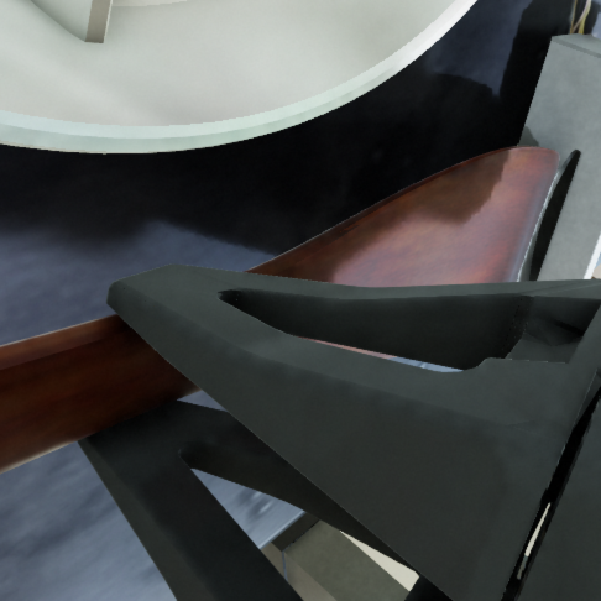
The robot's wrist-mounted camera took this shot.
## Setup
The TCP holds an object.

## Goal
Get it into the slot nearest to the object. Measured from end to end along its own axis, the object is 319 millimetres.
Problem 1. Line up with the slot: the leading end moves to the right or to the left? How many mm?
right, 2.8 mm

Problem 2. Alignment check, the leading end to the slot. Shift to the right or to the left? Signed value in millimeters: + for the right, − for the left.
2.8

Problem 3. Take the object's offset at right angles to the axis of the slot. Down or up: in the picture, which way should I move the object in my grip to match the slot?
down

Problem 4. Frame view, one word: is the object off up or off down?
up

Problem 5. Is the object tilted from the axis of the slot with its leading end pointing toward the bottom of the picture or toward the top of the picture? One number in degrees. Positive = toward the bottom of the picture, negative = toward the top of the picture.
9

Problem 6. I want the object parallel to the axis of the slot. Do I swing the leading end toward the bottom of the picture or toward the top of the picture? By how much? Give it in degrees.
up, 9°

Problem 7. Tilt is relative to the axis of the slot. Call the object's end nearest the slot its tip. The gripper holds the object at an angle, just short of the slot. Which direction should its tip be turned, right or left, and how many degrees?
Left, 6 degrees

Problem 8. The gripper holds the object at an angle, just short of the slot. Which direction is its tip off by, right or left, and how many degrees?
Right, 6 degrees

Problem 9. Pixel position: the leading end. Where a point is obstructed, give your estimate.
(532, 235)

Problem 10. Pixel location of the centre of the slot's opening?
(539, 238)

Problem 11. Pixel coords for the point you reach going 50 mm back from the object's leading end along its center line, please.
(479, 254)

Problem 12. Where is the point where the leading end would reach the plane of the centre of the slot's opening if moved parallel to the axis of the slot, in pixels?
(532, 234)

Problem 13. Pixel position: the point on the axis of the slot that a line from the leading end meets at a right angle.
(538, 239)
